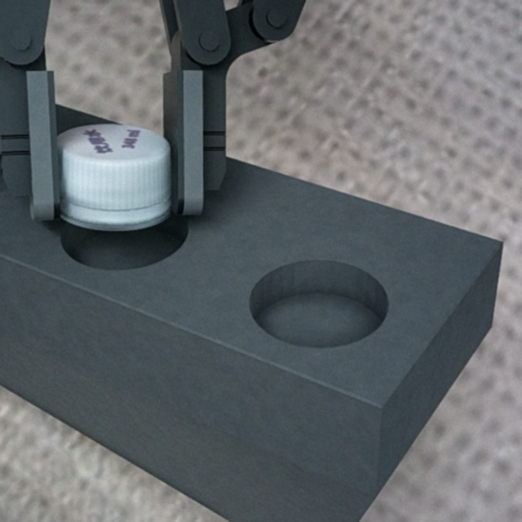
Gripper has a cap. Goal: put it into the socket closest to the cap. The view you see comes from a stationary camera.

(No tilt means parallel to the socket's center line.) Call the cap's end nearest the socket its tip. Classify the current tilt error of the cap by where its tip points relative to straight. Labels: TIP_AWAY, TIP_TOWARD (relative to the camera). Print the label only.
TIP_TOWARD
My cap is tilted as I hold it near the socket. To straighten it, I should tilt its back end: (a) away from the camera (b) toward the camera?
b
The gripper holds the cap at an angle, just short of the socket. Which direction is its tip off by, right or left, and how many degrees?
Left, 7 degrees
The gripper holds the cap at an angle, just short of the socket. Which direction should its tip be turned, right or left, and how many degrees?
Right, 7 degrees
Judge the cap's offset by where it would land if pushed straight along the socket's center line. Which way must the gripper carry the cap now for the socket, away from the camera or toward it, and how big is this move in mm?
Toward the camera, 1.6 mm.
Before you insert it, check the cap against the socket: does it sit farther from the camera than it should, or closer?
Farther
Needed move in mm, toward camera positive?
1.6 mm
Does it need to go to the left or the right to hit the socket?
right
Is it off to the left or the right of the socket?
left
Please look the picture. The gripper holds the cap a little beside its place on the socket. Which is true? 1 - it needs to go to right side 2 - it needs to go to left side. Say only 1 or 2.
1
